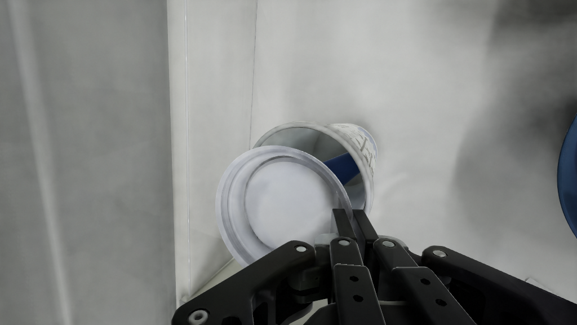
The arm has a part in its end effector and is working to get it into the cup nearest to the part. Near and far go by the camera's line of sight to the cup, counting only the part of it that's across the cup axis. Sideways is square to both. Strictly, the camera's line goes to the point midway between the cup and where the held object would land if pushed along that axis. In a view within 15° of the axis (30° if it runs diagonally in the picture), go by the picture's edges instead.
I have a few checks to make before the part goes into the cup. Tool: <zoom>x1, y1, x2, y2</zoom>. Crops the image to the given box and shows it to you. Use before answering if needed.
<zoom>170, 75, 420, 325</zoom>
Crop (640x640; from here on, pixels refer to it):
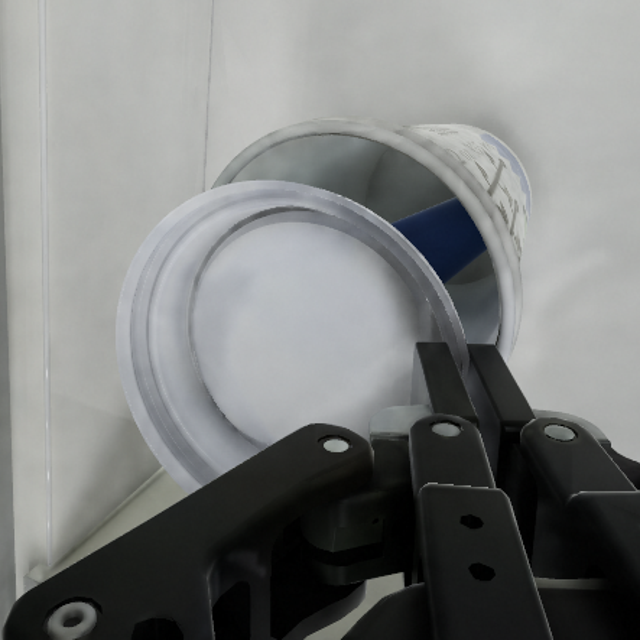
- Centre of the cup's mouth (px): (337, 293)
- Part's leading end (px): (309, 343)
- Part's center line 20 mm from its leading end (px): (277, 371)
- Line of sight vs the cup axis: 29.9°
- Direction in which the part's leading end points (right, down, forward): [0.38, -0.19, 0.91]
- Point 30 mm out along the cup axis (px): (285, 335)
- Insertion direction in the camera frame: [0.43, -0.23, 0.87]
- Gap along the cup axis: 5.2 mm
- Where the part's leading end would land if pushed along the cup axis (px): (317, 335)

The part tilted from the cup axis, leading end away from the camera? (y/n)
Yes

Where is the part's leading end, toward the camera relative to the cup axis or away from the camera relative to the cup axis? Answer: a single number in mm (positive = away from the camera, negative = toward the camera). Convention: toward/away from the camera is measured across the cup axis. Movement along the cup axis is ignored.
13.0
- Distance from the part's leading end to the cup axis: 14.0 mm
